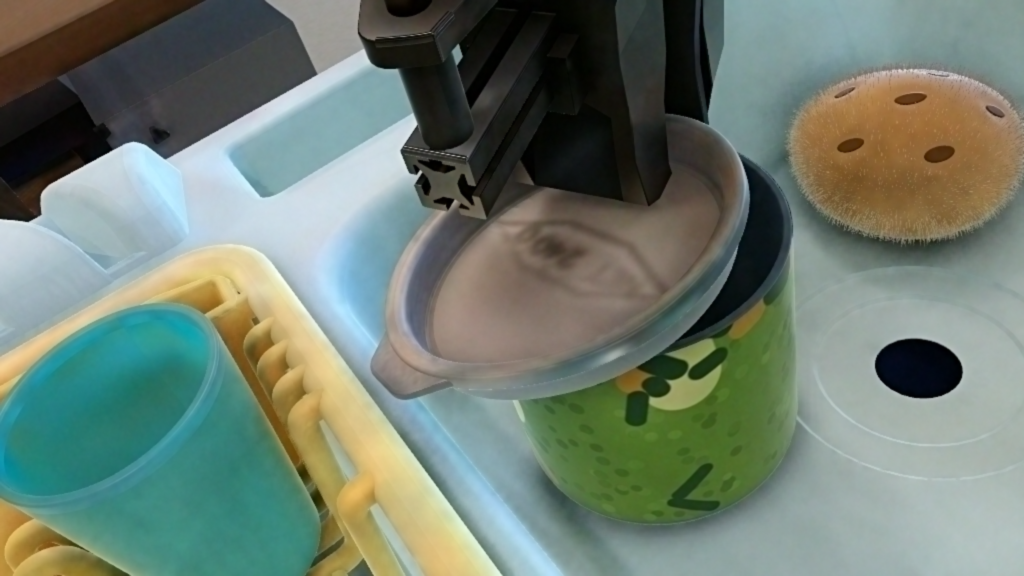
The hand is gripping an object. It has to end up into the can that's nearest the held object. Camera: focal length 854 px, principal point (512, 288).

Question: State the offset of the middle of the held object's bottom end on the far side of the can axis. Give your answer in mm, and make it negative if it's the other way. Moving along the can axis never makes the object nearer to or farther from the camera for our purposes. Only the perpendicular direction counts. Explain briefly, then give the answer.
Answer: Lower end at (572, 270), can at (621, 233)
Gap along the axis ≈ 8.4 mm
Pushed straight in, it lands at (581, 303)
Its miss has a component of 58.1 px to the near side
Scale that way ≈ 3.67 px/mm
Offset = 58.1 / 3.67 = 15.8 mm
Final answer: -15.8

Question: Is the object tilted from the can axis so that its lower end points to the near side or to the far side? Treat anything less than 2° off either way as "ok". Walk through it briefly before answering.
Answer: Lower end at (572, 270)
10 mm back along its center line: (550, 228)
If it were straight, that would be at (561, 228)
The difference has a component of 3.8 px to the far side
At about 3.87 px/mm, that's 3.8 / 3.87 = 1.0 mm
Its top leans asin(1.0 / 10) = 6° that way, so its lower end points to the near side
Final answer: Near side

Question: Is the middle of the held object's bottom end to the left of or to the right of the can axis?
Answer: Left
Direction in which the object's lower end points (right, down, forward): [0.42, 0.70, 0.58]
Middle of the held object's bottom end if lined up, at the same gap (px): (614, 200)
